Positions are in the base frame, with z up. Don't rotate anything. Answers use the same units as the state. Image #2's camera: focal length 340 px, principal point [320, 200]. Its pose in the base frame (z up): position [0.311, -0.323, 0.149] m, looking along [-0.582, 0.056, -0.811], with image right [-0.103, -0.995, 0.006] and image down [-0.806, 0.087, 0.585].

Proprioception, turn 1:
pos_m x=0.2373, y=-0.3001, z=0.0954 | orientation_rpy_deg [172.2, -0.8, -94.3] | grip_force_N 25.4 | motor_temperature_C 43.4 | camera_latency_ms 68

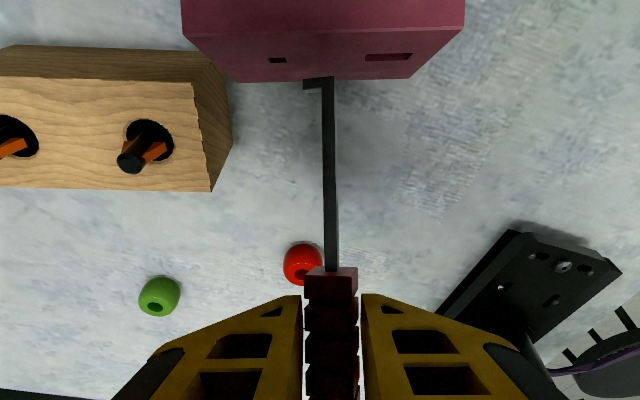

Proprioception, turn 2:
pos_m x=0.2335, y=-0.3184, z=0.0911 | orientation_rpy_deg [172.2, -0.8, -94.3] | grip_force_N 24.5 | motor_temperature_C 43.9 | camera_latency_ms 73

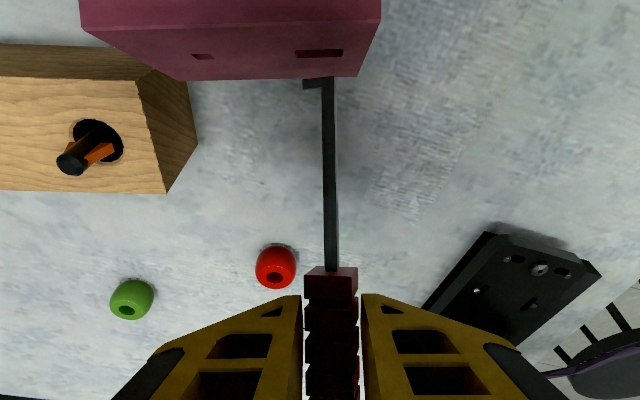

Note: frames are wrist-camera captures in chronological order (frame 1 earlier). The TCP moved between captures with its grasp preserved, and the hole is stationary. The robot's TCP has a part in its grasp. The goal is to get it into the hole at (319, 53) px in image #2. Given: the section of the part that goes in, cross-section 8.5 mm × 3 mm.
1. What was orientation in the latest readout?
[172.2, -0.8, -94.3]

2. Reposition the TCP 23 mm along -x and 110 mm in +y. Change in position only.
x=-0.0230, y=0.1100, z=0.0000

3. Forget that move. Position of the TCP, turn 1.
x=0.2373, y=-0.3001, z=0.0954
